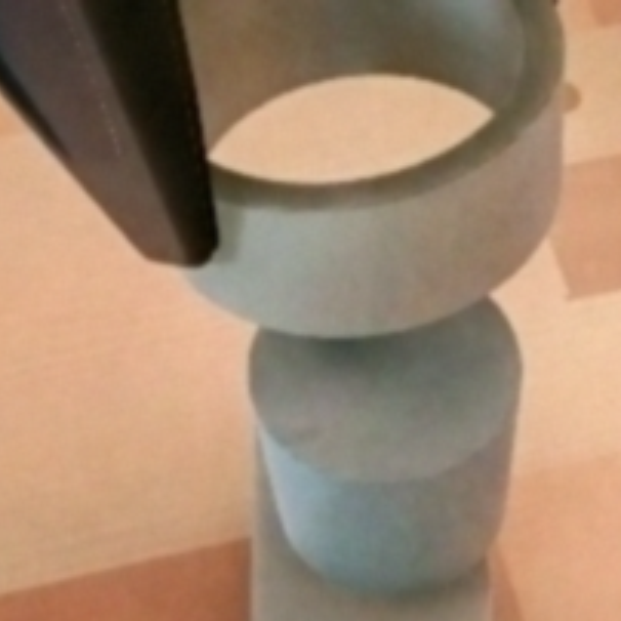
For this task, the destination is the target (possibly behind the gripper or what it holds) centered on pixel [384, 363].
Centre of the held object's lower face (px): [359, 185]
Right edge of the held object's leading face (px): [560, 163]
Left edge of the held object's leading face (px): [158, 207]
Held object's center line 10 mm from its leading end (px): [344, 99]
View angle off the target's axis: 35°
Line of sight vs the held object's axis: 49°
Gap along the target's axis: 12.0 mm
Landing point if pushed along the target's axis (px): [365, 265]
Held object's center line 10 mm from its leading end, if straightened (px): [353, 106]
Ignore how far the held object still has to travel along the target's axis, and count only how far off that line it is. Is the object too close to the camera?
No.
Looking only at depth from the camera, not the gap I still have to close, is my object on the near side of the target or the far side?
It's on the far side.
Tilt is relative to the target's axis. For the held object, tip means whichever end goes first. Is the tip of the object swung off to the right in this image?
Yes.
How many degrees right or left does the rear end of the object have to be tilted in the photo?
4° right.
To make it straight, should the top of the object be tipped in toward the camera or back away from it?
It should be tipped 6 degrees in toward the camera.
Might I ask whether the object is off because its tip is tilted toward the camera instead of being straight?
Yes
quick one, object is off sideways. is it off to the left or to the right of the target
to the left
